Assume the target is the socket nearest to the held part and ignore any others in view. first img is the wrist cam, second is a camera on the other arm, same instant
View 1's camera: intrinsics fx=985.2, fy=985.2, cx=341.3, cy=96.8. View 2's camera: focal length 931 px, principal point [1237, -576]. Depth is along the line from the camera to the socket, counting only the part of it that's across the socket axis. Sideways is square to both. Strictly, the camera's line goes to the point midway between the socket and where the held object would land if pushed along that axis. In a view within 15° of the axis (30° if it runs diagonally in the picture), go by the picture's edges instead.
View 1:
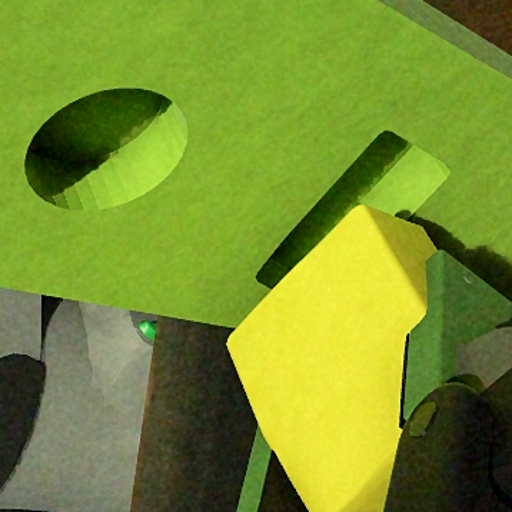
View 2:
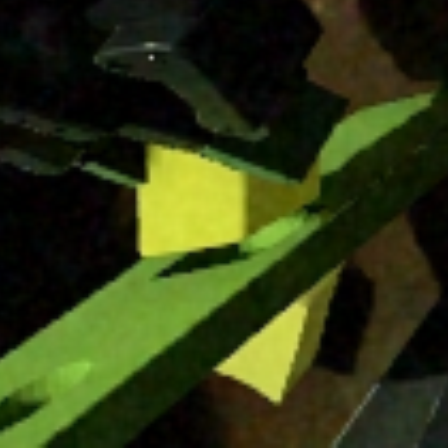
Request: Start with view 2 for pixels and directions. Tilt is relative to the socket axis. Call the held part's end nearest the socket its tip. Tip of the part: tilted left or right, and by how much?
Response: Left by 5°
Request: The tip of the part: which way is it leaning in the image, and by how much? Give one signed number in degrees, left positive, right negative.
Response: 5°
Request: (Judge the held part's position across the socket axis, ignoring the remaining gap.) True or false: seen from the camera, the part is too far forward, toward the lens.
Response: True
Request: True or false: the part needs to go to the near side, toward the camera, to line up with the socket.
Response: False
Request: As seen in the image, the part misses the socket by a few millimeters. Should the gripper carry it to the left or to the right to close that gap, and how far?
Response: To the right, 1 mm
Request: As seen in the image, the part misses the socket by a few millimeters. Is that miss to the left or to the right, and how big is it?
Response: To the left, 1 mm
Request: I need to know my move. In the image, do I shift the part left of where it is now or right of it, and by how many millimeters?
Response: Right of it, 1 mm
